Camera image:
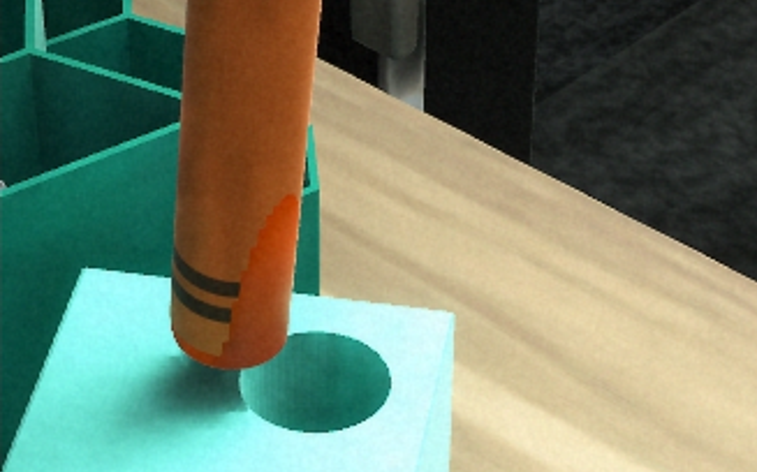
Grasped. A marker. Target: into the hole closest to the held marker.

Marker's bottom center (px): (229, 331)
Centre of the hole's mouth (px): (315, 381)
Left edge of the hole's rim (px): (239, 383)
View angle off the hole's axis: 47°
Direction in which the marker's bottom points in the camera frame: [-0.20, 0.68, 0.71]
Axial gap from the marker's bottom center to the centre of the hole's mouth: 7.6 mm
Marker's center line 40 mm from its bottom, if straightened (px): (218, 69)
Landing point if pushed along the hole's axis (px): (231, 375)

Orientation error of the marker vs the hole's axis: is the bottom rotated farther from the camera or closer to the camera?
Farther

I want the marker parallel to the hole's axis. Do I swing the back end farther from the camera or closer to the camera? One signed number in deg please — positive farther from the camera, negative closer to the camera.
4

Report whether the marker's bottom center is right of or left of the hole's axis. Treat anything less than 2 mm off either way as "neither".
Left

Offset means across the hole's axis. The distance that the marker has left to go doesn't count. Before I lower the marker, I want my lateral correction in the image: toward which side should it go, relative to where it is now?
The right.

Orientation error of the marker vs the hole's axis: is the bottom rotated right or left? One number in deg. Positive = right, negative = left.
-5

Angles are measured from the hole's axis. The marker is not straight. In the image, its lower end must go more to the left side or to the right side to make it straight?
right
